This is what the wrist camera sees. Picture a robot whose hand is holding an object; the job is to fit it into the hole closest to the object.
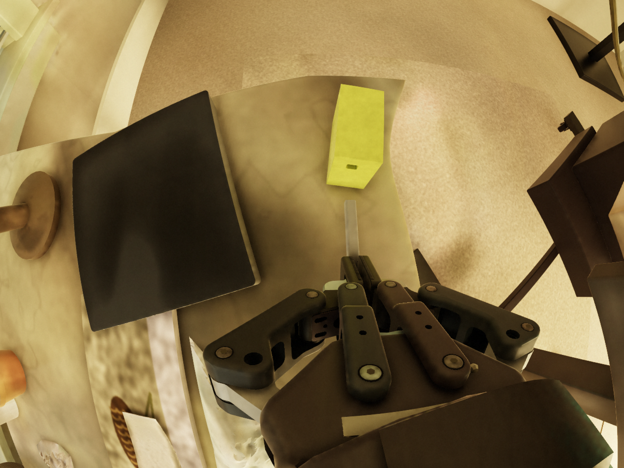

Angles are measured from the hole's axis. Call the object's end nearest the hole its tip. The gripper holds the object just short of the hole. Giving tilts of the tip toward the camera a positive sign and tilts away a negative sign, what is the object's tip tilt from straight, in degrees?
-9.1°

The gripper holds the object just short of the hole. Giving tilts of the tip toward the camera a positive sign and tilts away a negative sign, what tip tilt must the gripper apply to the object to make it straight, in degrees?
+9.1°

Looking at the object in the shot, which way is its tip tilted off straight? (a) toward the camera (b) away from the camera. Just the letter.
b

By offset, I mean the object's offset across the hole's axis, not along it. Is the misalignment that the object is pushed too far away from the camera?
Yes

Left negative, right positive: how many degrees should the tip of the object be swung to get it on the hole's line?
8.0°

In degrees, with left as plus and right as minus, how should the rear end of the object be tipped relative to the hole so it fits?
+8.0°

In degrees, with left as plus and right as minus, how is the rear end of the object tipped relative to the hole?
-8.0°
